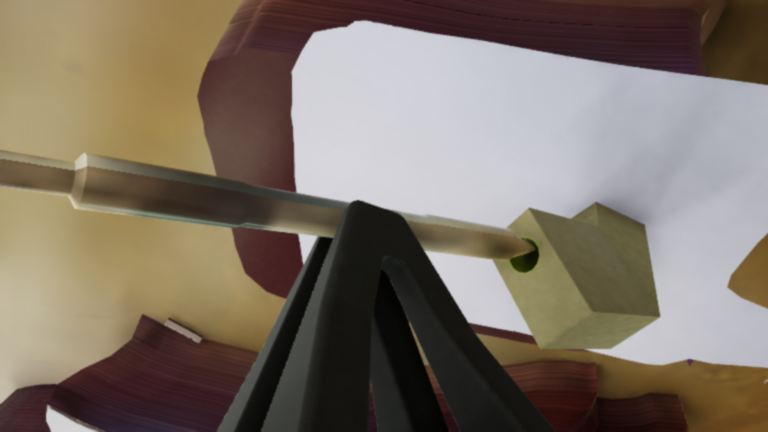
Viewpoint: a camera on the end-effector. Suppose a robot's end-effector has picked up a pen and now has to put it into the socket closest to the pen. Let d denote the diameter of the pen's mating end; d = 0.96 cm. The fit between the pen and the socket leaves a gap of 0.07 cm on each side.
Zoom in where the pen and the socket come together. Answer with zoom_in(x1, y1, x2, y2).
zoom_in(450, 180, 580, 310)
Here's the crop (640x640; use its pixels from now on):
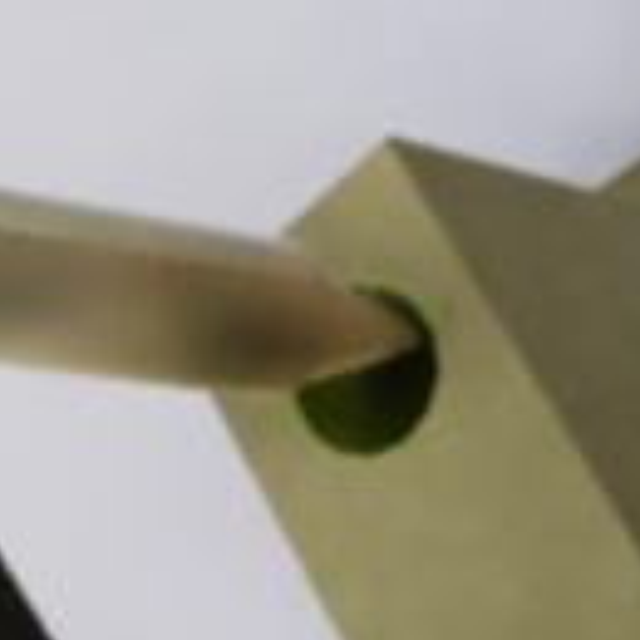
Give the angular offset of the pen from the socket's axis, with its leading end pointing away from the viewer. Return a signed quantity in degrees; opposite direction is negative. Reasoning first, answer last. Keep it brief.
Leading end at [412, 339]
30 mm back along its center line: [72, 288]
If it were straight, that would be at [96, 279]
The difference has a component of 23.4 px away from the viewer
At about 13.78 px/mm, that's 23.4 / 13.78 = 1.7 mm
Its tail end leans asin(1.7 / 30) = 3° that way, so its leading end points toward the viewer
=> -3
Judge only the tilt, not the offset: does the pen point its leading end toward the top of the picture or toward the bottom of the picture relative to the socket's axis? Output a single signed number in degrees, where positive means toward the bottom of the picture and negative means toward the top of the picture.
-1
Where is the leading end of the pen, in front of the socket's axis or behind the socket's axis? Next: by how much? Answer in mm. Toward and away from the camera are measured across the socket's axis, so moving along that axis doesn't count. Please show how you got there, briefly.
Leading end at [412, 339], socket at [364, 370]
Gap along the axis ≈ 0.8 mm
Pushed straight in, it lands at [420, 341]
Its miss has a component of 49.9 px toward the viewer
Scale that way ≈ 13.53 px/mm
Offset = 49.9 / 13.53 = 3.7 mm
=> 3.7 mm in front
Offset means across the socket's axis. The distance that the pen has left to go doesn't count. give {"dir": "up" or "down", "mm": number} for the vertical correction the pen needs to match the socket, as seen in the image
{"dir": "down", "mm": 2.4}
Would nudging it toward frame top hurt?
Yes
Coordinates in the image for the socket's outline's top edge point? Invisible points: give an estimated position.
[379, 284]
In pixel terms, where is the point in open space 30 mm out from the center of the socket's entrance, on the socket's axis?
[49, 314]
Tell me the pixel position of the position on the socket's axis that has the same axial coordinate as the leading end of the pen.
[356, 368]
